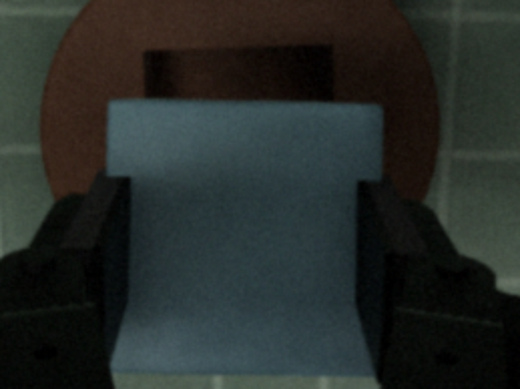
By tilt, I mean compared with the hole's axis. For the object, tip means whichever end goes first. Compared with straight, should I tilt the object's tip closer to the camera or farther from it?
Closer to the camera.
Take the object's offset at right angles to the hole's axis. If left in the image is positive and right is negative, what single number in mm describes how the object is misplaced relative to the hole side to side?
+0.9 mm
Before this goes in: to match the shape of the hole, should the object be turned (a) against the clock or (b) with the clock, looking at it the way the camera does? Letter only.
a
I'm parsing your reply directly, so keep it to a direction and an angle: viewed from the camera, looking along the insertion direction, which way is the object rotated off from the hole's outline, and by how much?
clockwise 3°
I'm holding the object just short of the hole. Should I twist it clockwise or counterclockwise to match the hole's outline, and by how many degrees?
Counterclockwise, 3 degrees.
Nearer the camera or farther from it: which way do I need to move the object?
Nearer the camera.
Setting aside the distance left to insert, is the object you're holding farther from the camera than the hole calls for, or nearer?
Farther
